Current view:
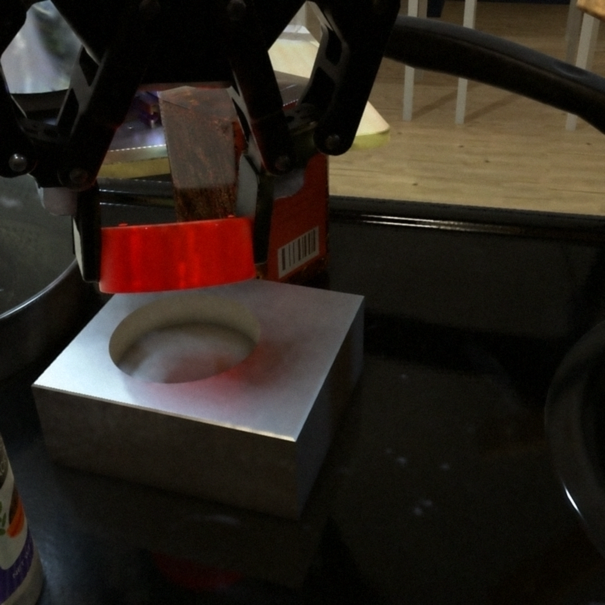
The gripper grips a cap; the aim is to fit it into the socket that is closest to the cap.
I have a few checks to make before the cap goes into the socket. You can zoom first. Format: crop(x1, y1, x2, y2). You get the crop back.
crop(40, 170, 330, 460)
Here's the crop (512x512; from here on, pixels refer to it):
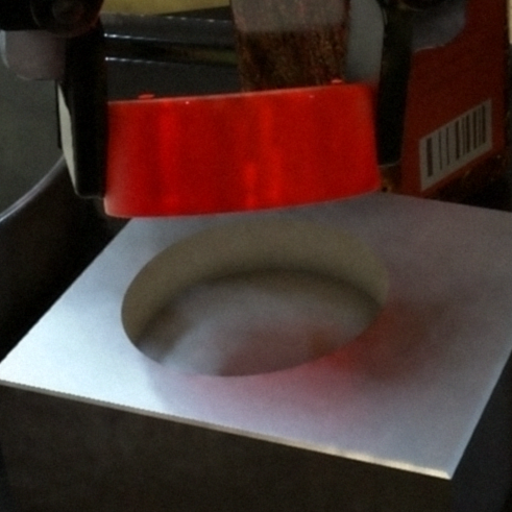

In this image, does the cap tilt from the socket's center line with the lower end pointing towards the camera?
Yes
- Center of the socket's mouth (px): (255, 292)
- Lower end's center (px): (244, 203)
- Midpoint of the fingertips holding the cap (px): (233, 175)
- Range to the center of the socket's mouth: 32.4 cm
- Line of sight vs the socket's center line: 54 degrees
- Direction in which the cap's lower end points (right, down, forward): [0.08, 0.99, 0.12]
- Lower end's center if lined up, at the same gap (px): (244, 203)
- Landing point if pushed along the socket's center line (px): (255, 292)
